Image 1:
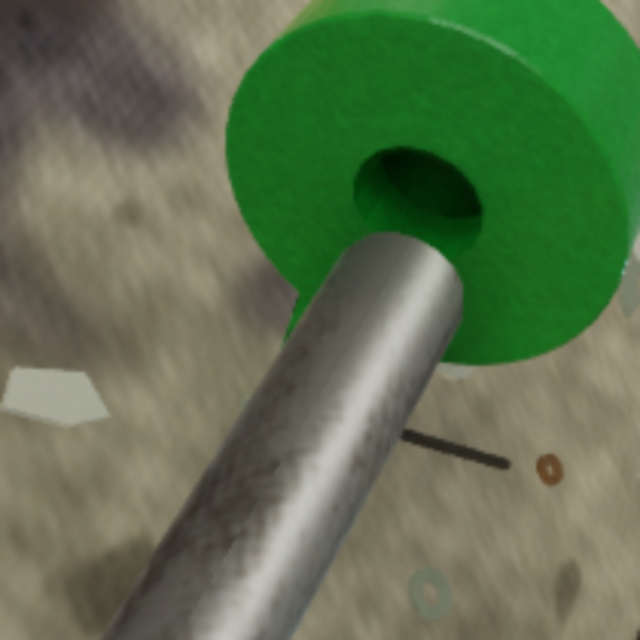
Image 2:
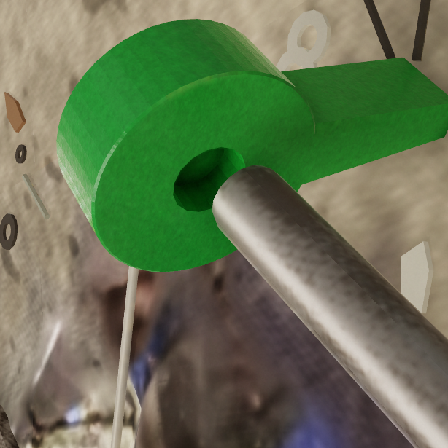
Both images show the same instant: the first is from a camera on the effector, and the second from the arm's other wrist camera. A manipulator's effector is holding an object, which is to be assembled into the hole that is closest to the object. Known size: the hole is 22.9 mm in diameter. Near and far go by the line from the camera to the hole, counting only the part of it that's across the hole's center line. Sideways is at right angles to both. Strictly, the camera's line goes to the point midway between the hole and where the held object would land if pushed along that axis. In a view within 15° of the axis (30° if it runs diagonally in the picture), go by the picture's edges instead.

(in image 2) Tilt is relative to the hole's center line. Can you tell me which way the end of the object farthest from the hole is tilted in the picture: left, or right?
Right

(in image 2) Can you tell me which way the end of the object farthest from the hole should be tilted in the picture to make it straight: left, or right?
Left

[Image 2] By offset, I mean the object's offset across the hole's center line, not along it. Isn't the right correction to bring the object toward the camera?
No

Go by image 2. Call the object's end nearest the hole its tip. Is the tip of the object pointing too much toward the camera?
Yes

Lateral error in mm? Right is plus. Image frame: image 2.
4.9 mm

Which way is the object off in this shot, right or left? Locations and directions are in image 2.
It's off to the right.
